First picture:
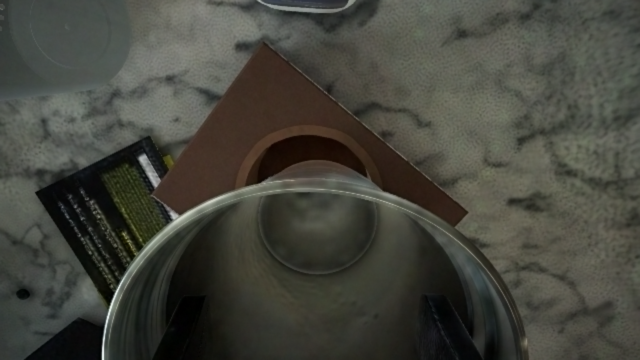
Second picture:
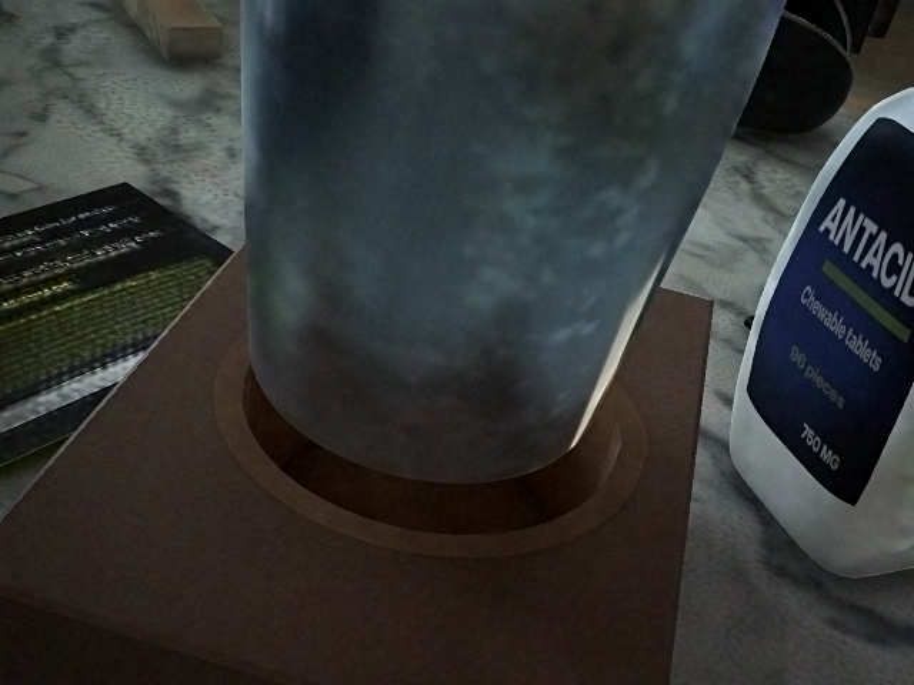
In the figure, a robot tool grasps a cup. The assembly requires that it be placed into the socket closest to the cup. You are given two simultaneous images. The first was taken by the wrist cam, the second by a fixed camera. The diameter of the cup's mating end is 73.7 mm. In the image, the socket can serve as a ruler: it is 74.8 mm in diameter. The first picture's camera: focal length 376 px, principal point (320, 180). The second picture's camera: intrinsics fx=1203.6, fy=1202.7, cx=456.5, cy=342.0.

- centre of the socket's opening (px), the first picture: (308, 199)
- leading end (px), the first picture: (318, 216)
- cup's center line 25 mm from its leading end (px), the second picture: (450, 259)
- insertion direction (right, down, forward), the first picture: [0.03, -0.23, 0.97]
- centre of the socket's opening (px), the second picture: (434, 402)
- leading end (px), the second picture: (427, 374)
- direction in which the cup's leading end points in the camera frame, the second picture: [-0.18, 0.81, 0.56]
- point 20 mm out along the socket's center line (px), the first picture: (306, 209)
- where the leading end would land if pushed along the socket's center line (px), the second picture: (417, 426)
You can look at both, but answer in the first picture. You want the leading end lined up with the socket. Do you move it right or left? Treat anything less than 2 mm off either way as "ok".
left
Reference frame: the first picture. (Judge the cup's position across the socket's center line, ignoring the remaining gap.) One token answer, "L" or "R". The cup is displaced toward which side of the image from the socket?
R
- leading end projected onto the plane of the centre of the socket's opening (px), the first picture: (319, 210)
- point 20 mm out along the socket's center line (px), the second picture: (451, 317)
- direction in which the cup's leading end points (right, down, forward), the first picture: [0.00, -0.22, 0.97]
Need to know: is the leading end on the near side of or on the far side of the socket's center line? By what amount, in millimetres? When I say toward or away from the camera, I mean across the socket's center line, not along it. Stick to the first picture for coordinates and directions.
5.5 mm to the far side
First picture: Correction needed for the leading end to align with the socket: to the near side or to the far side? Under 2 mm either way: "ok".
near side
